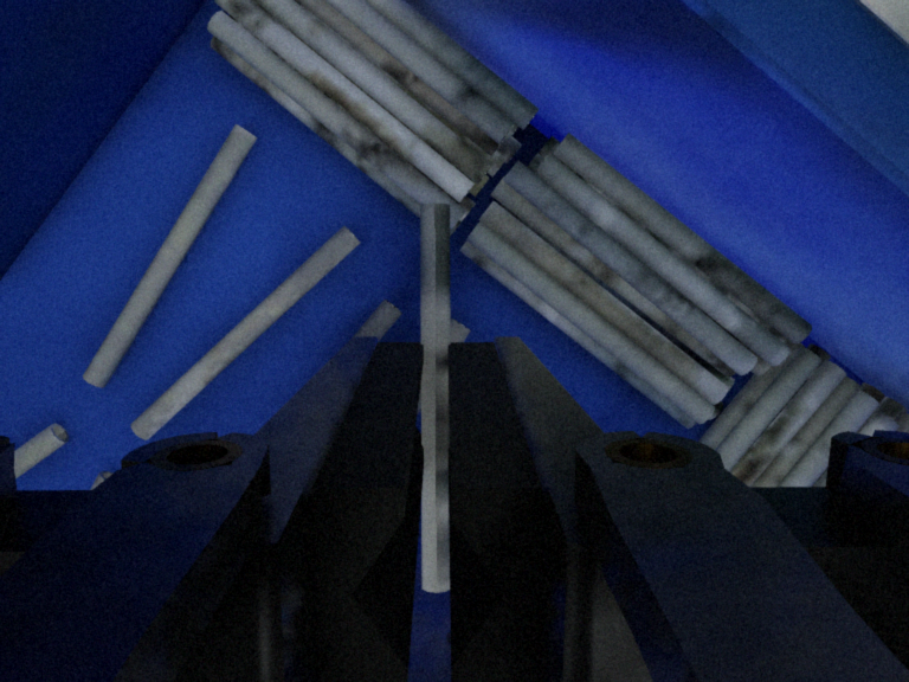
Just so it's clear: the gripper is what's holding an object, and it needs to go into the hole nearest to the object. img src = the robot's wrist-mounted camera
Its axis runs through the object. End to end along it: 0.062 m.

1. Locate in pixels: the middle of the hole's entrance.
(468, 636)
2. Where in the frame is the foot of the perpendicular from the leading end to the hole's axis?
(467, 597)
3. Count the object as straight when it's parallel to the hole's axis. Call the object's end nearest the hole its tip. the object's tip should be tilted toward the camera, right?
no
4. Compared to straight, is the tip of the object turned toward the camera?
Yes
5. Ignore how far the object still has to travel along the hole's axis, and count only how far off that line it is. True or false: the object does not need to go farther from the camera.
True
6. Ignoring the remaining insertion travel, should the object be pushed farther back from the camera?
No.
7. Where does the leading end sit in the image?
(436, 587)
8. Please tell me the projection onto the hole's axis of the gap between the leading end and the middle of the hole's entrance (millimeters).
6 mm
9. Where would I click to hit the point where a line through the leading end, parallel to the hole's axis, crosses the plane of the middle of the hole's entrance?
(438, 624)
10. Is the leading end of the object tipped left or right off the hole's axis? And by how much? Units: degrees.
left, 1°
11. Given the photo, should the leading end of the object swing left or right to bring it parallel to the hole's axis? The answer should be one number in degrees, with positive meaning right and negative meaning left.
+1
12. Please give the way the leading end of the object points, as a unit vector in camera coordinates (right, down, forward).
[0.01, 1.00, 0.03]
